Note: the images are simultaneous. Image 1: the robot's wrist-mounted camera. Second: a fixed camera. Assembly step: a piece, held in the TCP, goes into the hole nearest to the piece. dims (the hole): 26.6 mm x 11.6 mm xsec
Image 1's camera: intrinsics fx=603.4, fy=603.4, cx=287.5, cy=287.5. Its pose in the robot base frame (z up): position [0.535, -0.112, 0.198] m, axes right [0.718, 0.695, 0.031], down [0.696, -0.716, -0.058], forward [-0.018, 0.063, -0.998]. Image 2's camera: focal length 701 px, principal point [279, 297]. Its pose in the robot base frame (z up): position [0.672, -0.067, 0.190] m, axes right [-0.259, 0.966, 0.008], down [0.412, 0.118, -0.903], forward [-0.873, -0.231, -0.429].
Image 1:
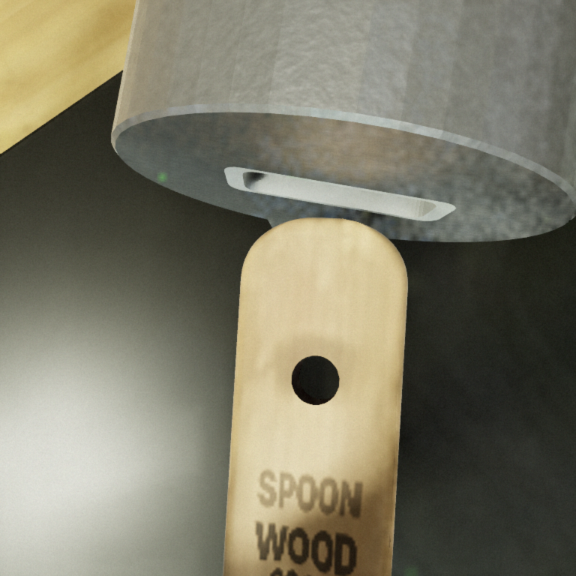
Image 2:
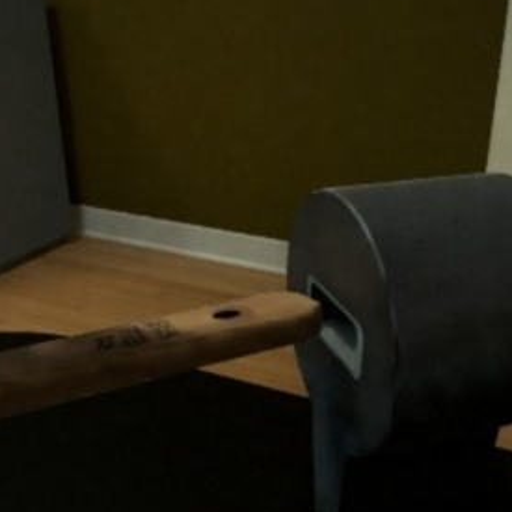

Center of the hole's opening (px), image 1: [336, 196]
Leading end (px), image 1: [327, 220]
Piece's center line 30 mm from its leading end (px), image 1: [314, 447]
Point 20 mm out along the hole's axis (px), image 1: [314, 337]
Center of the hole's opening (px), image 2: [332, 324]
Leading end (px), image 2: [313, 309]
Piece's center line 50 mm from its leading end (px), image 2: [93, 357]
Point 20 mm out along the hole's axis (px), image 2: [249, 337]
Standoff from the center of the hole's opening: 4.3 mm
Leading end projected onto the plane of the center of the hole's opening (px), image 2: [331, 307]
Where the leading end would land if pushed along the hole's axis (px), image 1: [332, 188]

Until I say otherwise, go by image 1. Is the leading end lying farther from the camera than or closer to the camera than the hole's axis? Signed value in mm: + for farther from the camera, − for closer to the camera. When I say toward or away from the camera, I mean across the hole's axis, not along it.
-4.0

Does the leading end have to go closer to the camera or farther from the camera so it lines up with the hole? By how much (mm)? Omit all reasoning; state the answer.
Farther, 4.0 mm

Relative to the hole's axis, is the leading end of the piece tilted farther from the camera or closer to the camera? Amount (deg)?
Closer, 1 deg

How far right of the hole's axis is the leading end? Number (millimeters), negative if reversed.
-0.7

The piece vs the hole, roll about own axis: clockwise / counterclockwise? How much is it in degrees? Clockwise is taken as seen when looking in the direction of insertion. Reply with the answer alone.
Counterclockwise, 12 deg

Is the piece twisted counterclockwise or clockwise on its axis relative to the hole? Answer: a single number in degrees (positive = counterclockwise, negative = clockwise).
12

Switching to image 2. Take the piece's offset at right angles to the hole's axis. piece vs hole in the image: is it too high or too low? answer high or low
high
